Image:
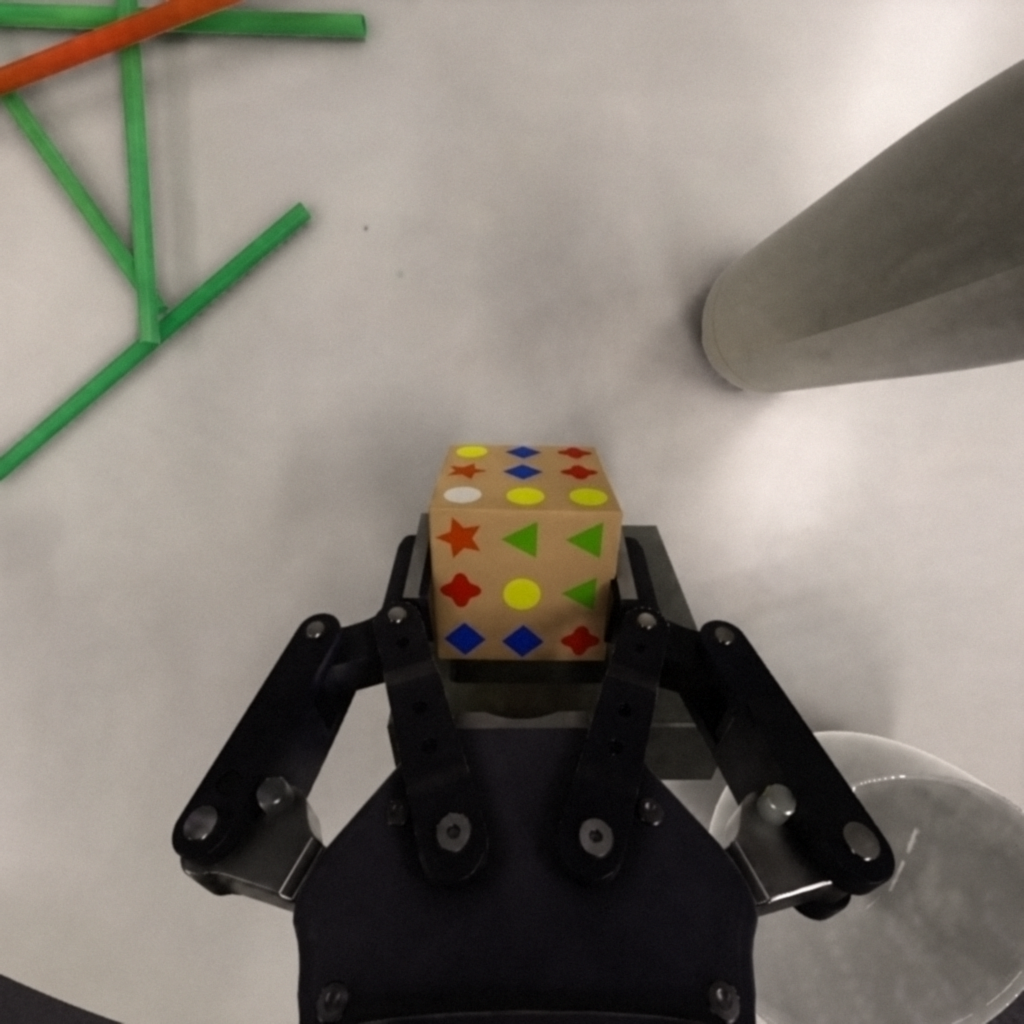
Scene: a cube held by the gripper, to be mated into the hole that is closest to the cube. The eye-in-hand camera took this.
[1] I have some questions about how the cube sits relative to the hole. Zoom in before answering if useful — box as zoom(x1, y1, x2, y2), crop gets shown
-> zoom(330, 440, 750, 860)
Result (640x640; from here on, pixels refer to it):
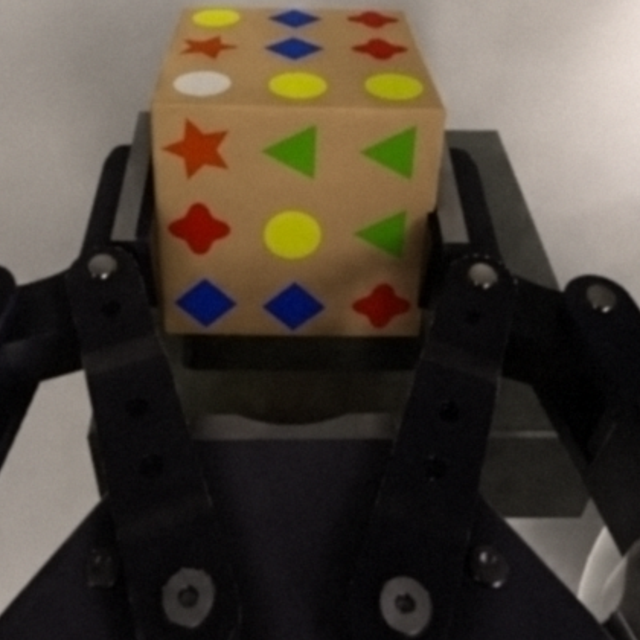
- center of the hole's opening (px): [302, 274]
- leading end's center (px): [290, 260]
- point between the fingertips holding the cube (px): [292, 132]
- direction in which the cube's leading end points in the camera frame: [0.00, 0.89, 0.45]
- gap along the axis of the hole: 7.7 mm
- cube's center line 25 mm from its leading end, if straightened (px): [294, 180]
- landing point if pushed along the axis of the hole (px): [290, 282]
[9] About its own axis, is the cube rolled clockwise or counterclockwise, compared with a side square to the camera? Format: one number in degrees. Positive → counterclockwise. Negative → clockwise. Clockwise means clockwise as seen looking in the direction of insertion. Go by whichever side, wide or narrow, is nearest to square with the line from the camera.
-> 1
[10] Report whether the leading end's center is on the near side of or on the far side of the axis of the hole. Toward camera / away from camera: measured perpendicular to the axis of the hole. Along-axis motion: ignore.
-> near side
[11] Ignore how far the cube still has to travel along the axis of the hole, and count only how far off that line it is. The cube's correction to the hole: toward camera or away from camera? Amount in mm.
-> Away from camera, 2.8 mm.
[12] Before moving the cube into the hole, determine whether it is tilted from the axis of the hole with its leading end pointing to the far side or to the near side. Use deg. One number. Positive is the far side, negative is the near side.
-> -9
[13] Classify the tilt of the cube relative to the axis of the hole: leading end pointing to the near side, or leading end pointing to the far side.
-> near side
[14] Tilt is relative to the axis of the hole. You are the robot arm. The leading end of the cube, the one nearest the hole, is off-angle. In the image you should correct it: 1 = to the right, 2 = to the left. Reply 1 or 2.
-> 2
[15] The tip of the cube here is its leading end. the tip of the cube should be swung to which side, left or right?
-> left
